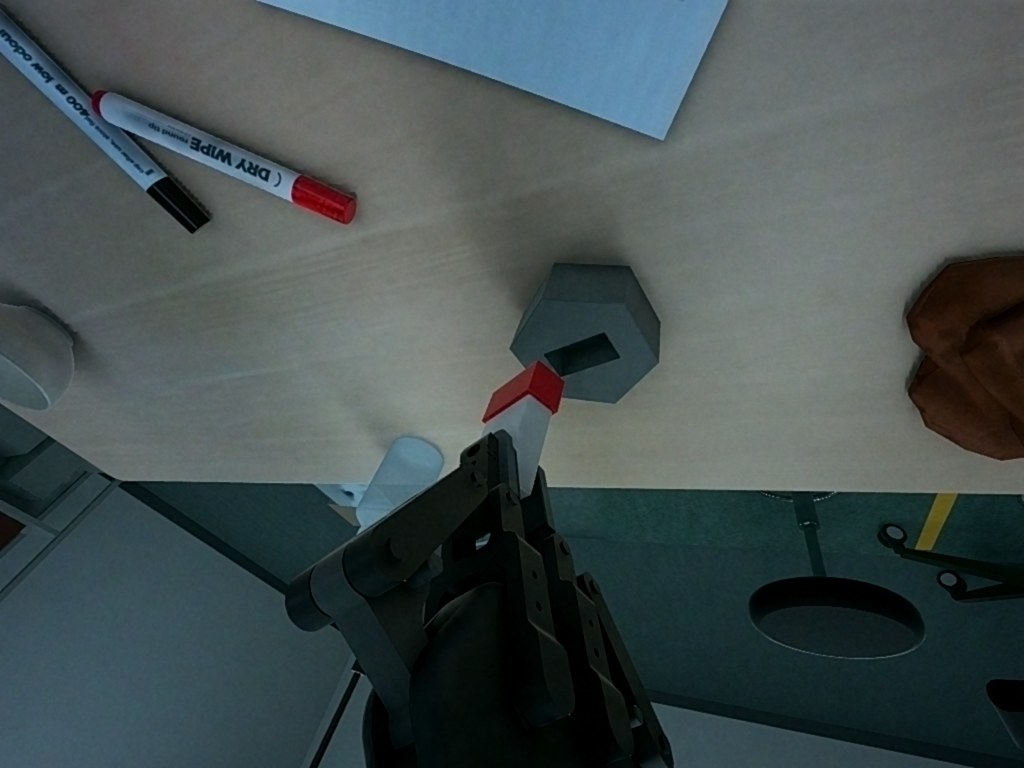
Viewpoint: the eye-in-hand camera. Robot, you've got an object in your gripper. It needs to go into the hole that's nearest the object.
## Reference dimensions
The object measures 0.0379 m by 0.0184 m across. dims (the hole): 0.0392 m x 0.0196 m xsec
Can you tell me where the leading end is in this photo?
[527, 387]
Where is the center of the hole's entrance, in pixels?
[581, 356]
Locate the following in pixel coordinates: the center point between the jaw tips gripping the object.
[505, 470]
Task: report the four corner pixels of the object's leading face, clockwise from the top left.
[492, 392], [538, 358], [566, 381], [518, 412]
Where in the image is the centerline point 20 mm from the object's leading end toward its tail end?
[518, 415]
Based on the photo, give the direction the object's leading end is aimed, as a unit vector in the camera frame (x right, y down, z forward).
[0.25, -0.68, 0.69]
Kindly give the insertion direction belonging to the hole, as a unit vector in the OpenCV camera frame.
[0.25, -0.69, 0.68]
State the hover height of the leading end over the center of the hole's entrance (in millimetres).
34.7
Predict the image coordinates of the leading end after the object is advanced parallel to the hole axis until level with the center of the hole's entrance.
[541, 344]
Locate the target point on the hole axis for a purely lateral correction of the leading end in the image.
[571, 400]
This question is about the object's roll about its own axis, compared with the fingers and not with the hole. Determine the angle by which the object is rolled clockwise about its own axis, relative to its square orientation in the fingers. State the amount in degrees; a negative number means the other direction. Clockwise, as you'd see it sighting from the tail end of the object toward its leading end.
-12
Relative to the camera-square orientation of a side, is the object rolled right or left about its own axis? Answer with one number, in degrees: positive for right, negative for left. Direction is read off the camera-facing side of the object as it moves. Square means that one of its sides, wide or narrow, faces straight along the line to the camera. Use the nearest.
+28
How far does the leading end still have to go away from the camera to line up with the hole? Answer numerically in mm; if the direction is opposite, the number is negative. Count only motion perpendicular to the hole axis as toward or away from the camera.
+1.0
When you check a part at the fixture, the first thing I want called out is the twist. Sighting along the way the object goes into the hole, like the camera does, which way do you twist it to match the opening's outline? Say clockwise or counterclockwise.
clockwise
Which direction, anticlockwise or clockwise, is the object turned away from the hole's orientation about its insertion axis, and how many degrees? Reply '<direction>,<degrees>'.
anticlockwise,15
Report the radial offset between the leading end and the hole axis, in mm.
23.0
